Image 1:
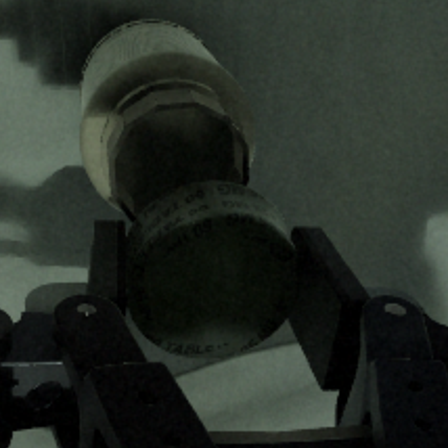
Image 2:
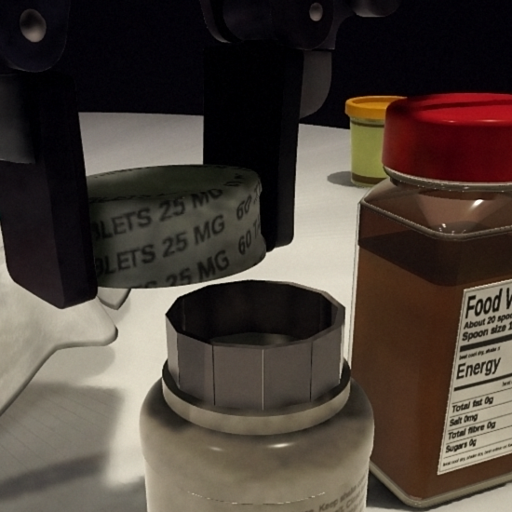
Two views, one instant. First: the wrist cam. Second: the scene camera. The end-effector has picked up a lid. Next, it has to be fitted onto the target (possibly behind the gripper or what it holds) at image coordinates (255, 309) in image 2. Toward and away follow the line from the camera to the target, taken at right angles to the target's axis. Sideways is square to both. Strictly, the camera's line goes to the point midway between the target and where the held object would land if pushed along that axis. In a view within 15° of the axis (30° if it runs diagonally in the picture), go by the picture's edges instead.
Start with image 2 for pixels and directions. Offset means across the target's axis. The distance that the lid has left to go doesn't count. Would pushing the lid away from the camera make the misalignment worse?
Yes
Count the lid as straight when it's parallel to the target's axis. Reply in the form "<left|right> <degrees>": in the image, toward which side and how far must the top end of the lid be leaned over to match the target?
right 2.6
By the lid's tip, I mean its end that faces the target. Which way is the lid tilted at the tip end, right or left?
Right
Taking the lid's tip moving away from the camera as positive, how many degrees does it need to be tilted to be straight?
4.5°
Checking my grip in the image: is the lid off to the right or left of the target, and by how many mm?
Left, 17 mm
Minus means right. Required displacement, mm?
-17 mm
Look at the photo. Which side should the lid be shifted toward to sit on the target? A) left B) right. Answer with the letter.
B
